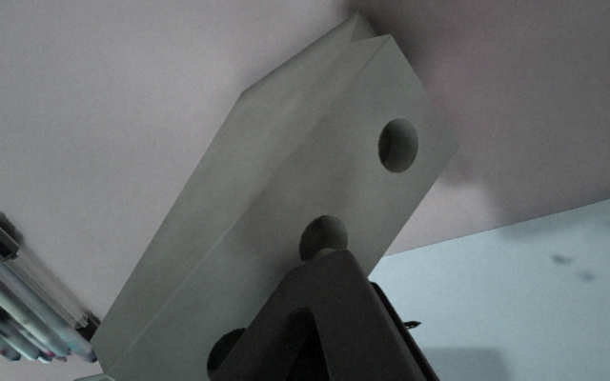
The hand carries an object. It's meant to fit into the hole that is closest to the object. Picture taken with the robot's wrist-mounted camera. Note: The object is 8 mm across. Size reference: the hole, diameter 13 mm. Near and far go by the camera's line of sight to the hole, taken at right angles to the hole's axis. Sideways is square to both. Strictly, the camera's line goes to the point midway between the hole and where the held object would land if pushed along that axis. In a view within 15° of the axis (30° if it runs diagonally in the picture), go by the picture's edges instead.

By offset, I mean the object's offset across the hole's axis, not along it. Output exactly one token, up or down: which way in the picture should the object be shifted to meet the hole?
up
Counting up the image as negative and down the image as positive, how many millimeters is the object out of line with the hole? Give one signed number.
+4.1 mm
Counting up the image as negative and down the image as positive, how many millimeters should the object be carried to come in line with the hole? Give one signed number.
-4.1 mm
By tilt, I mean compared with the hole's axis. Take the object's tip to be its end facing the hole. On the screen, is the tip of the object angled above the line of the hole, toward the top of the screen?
Yes
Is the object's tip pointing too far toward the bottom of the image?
No
